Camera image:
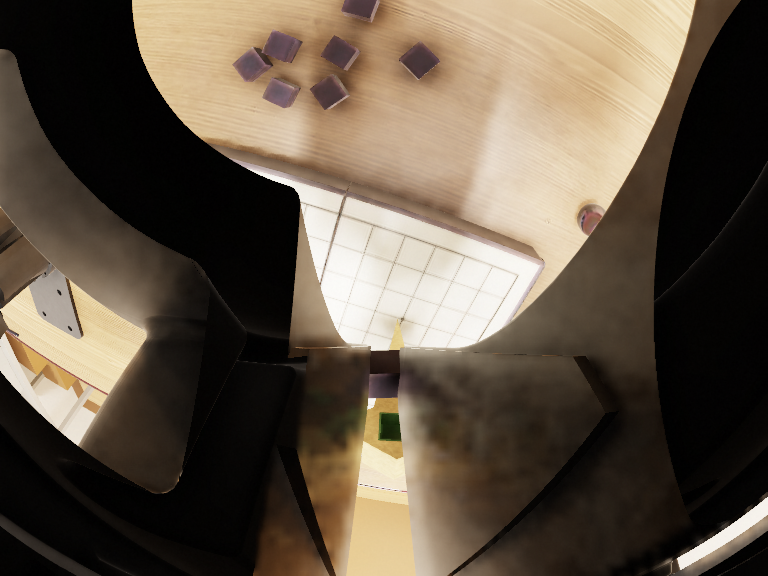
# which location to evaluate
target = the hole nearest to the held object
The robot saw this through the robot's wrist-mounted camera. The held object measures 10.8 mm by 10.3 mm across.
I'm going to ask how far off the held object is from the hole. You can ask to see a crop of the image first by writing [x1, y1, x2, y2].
[290, 330, 430, 470]
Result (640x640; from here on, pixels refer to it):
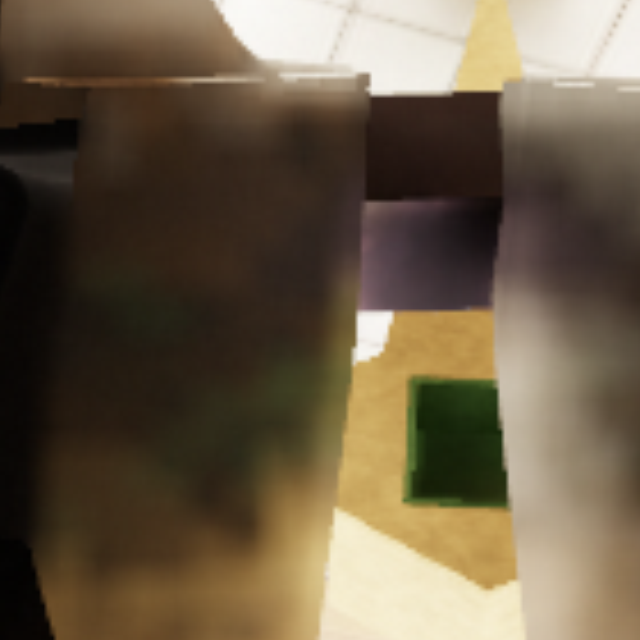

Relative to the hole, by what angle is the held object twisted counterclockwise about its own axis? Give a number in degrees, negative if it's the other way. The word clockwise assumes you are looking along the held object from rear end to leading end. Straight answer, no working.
+7

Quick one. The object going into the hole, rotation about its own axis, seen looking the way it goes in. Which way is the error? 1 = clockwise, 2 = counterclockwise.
2

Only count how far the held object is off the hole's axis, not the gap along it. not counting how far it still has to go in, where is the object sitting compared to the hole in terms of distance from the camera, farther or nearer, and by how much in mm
farther, 4 mm

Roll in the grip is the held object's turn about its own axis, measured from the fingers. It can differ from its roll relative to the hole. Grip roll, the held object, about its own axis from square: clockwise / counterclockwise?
Counterclockwise

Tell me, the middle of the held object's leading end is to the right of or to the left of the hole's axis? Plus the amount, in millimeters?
6 mm left
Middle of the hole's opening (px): (490, 442)
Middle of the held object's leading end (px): (422, 257)
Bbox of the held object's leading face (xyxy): [341, 203, 508, 315]
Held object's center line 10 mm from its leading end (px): (430, 156)
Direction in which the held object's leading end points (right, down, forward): [-0.06, 0.85, 0.52]
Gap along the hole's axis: 17 mm
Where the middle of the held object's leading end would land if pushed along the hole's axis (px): (411, 398)
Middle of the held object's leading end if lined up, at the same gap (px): (510, 304)
